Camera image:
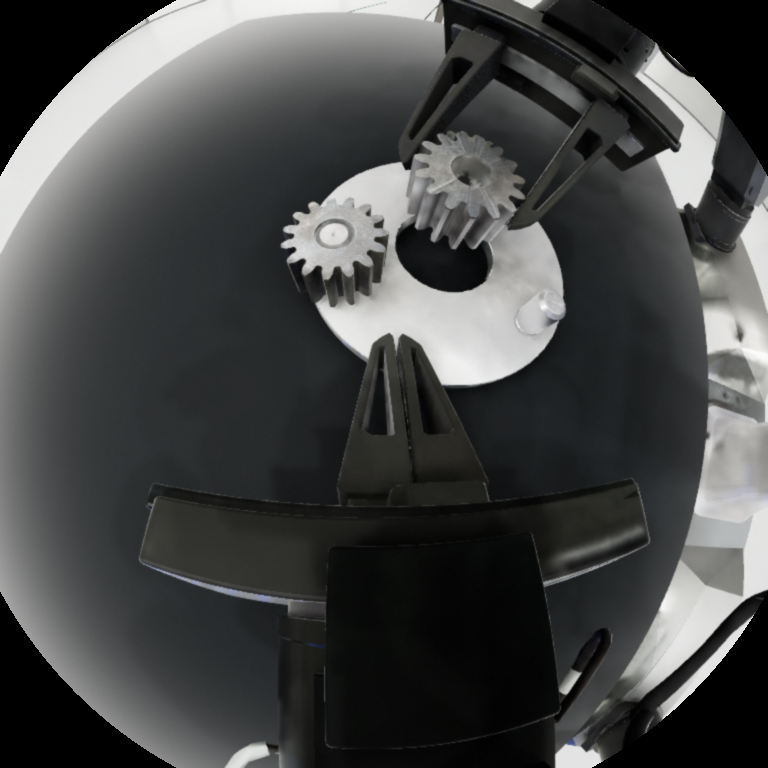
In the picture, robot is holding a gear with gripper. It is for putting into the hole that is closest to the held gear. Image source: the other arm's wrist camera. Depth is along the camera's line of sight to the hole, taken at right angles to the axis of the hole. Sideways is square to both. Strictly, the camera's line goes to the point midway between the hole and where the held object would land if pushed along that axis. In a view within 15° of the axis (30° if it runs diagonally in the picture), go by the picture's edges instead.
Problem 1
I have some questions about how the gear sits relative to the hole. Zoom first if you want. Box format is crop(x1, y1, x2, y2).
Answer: crop(310, 130, 510, 330)
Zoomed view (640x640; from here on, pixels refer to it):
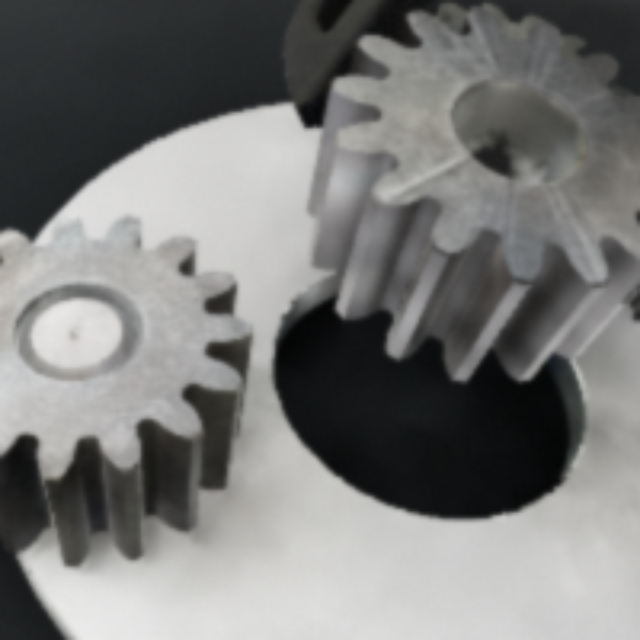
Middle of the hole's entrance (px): (435, 376)
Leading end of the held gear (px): (462, 245)
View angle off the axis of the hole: 38.7°
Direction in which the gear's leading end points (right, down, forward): [-0.04, -0.02, 1.00]
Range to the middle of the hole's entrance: 15.3 cm
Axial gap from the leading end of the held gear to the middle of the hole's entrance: 26 mm
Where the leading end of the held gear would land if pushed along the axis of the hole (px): (418, 354)
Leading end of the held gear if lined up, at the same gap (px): (482, 269)

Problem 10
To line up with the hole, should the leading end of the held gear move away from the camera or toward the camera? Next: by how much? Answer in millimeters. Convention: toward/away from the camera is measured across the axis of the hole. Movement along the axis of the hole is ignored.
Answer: 3 mm toward

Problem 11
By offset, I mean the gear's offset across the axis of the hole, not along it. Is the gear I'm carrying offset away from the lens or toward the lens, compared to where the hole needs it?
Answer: It's offset away from the lens.

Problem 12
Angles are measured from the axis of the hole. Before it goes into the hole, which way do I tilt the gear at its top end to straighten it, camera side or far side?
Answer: Far side
